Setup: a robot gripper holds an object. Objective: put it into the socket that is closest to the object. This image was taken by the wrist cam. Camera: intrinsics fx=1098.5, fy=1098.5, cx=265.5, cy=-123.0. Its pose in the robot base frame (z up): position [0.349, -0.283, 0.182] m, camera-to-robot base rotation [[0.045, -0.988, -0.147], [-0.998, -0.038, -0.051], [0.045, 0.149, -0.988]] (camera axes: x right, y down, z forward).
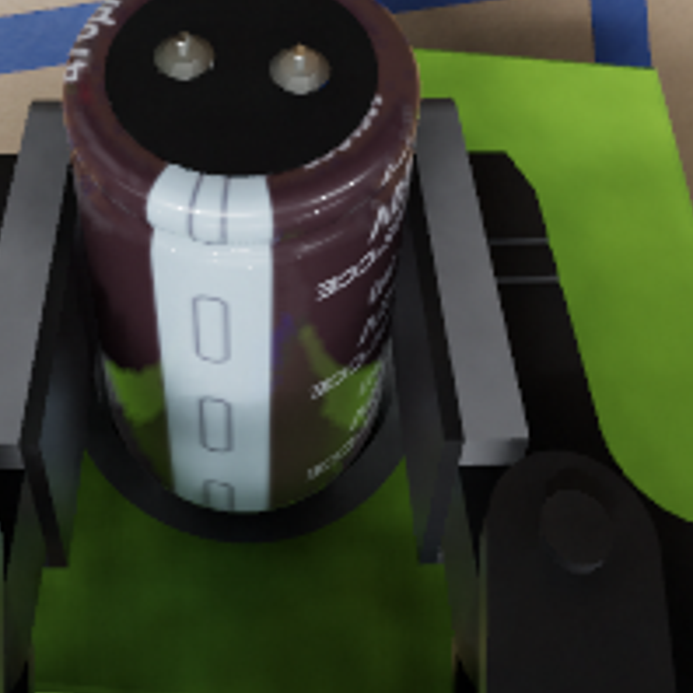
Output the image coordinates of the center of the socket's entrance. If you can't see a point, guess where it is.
[246, 339]
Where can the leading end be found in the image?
[245, 372]
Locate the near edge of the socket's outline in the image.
[228, 504]
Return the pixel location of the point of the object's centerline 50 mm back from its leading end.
[241, 66]
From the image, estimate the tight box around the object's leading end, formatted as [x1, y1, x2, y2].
[109, 254, 379, 517]
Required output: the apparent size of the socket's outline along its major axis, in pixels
307 px
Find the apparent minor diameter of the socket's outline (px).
299 px
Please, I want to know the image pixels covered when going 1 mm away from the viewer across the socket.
8.3
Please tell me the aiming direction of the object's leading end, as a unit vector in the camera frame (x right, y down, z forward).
[-0.01, 0.80, 0.60]
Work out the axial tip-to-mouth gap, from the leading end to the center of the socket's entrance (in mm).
2 mm
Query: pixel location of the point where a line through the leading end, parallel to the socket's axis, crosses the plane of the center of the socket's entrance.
[244, 379]
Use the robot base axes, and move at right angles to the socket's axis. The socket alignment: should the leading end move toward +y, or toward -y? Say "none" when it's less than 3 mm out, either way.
none
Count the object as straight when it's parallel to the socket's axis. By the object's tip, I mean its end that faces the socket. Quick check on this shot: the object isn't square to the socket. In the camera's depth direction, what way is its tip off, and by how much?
Toward the camera, 4°
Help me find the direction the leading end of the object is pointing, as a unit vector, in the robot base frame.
[-0.88, -0.06, -0.48]
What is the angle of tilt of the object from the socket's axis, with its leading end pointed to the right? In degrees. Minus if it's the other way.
4
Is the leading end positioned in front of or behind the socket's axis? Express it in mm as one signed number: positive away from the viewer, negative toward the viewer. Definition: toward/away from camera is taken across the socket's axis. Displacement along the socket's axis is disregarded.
-5
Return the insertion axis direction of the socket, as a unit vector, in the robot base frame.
[-0.84, 0.00, -0.55]
